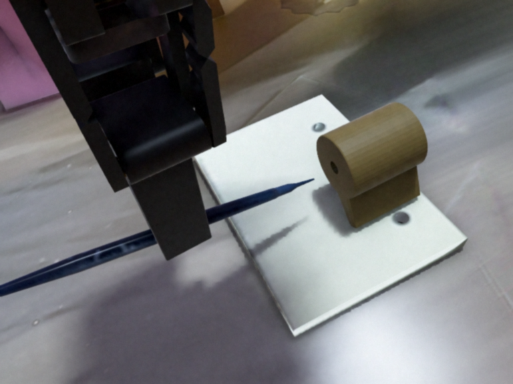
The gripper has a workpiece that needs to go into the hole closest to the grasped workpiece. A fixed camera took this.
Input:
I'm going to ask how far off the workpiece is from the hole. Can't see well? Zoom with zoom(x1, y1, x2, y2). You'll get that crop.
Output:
zoom(270, 130, 370, 230)
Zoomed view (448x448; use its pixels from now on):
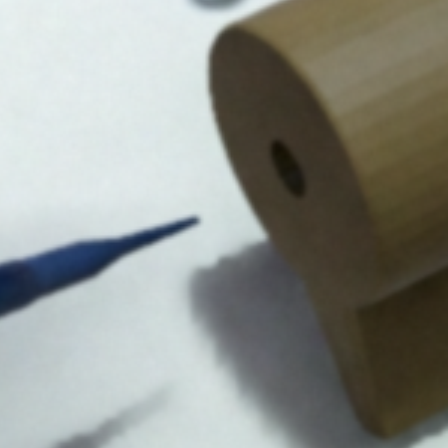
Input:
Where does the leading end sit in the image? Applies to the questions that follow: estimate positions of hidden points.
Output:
x=197, y=219
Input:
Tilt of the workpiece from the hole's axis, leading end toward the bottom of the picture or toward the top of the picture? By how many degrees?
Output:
5° down
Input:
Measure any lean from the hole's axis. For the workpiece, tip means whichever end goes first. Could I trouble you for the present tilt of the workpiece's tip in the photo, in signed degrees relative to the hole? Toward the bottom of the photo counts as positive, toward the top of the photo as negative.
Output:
+5°
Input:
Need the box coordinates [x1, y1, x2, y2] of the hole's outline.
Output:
[270, 140, 305, 198]
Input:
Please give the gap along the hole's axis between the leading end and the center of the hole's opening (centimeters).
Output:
1.08
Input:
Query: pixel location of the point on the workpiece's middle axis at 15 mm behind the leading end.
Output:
x=98, y=255
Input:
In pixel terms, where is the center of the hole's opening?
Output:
x=287, y=169
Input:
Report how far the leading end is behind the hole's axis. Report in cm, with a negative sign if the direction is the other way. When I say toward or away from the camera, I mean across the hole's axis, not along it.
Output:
+0.69
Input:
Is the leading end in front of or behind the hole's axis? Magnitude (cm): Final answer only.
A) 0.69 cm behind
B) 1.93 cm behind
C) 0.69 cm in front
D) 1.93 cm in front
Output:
A
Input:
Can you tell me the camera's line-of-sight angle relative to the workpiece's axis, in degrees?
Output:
56
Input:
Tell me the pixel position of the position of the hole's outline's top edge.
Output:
x=273, y=141
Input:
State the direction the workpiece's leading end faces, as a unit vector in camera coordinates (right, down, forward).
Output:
[0.85, -0.30, 0.43]
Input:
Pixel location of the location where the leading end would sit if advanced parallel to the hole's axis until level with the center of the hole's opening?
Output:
x=272, y=183
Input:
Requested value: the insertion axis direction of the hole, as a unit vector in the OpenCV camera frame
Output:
[0.89, -0.43, 0.16]
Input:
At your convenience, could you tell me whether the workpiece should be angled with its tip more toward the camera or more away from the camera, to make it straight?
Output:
Toward
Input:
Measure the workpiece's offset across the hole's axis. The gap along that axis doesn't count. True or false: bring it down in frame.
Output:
False
